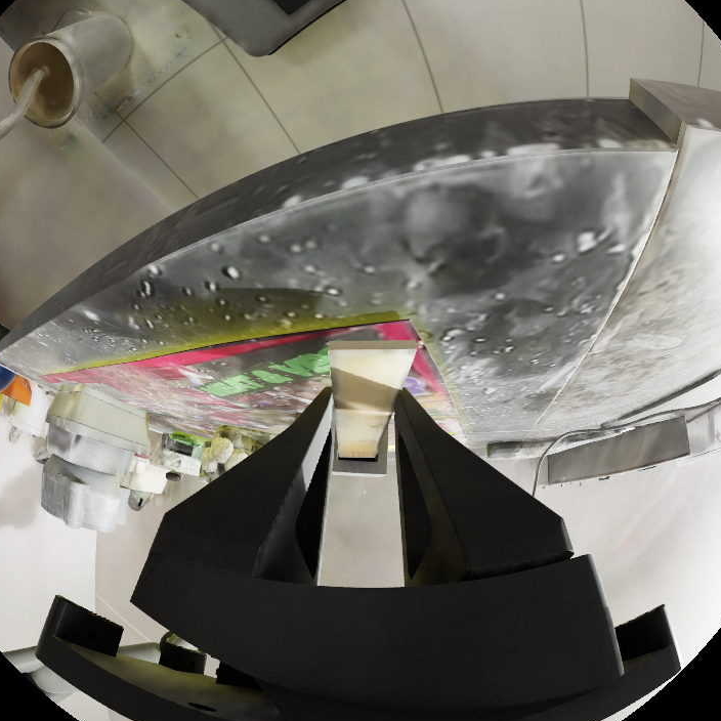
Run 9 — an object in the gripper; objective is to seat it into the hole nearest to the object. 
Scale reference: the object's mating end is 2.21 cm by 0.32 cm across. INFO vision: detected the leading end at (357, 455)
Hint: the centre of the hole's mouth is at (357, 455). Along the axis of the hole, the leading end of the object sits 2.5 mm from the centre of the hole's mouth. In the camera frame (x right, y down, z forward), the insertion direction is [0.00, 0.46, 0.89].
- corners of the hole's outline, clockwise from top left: (337, 449), (378, 451), (377, 462), (336, 459)
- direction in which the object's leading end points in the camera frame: [0.00, 0.55, 0.84]
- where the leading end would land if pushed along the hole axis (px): (356, 455)
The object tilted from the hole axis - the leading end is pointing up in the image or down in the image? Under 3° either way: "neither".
down
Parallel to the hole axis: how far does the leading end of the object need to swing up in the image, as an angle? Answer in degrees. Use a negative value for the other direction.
6
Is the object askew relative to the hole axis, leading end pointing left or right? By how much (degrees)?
0°
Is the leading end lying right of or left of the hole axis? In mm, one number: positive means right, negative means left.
0
